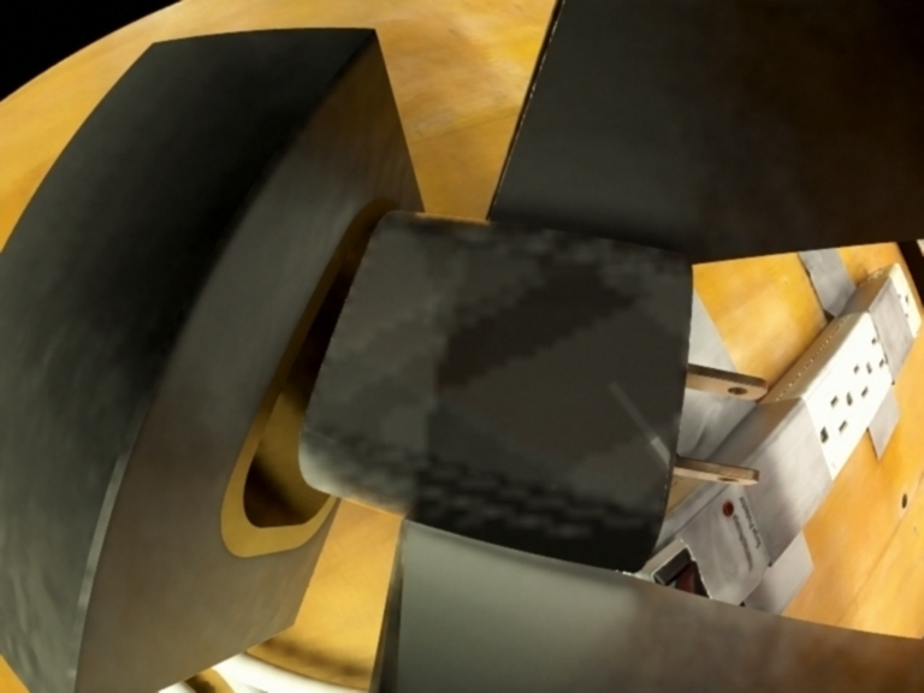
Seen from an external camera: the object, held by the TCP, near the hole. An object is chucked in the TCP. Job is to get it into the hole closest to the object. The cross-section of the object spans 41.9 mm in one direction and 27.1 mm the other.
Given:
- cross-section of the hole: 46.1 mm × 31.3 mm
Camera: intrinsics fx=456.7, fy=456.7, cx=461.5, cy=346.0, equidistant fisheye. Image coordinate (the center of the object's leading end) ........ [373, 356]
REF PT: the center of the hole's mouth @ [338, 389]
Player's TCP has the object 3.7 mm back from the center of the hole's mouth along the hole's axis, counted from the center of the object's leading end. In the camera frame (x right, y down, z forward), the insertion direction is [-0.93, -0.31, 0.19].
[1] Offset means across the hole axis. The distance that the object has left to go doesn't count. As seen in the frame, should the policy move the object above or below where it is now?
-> Below

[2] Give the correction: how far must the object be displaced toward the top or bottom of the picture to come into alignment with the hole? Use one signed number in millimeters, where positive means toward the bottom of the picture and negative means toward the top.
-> +6.6 mm

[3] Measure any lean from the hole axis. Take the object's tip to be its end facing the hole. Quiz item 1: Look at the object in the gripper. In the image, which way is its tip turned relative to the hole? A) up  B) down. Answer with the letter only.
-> B

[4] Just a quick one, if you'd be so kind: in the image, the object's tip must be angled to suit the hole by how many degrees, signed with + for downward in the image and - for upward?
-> -7°

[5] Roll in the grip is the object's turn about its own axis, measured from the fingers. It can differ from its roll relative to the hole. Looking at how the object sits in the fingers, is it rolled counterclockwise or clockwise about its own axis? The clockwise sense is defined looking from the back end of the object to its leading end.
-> clockwise

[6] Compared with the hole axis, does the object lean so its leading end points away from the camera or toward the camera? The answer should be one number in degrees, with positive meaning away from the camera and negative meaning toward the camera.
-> 4
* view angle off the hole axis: 66°
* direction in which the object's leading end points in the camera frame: [-0.95, -0.19, 0.24]
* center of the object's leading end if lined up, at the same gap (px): [359, 397]
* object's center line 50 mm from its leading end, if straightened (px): [695, 465]
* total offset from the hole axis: 6.6 mm
